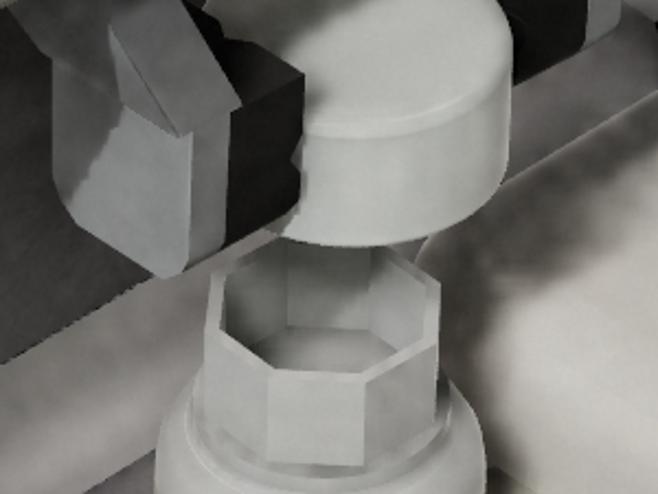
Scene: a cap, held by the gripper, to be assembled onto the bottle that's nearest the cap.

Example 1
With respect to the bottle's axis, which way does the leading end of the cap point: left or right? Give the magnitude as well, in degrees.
0.3° right
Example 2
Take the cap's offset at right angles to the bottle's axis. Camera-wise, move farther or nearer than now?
Farther
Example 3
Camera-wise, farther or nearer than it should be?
Nearer
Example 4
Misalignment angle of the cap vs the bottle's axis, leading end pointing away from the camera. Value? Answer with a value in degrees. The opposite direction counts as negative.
0.1
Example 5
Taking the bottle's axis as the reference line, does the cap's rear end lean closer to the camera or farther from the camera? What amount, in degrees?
0.1° closer
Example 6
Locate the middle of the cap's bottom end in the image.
(351, 152)
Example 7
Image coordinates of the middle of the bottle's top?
(323, 307)
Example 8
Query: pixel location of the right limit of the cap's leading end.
(508, 155)
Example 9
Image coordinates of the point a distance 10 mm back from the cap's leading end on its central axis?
(353, 66)
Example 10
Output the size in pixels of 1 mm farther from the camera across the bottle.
6.4
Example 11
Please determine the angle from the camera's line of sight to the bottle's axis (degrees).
51.3
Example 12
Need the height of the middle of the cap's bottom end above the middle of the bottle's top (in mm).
22.9
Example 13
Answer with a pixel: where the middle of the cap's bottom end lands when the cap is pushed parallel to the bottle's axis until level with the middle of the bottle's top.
(347, 341)
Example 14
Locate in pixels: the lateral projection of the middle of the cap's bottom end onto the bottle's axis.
(327, 119)
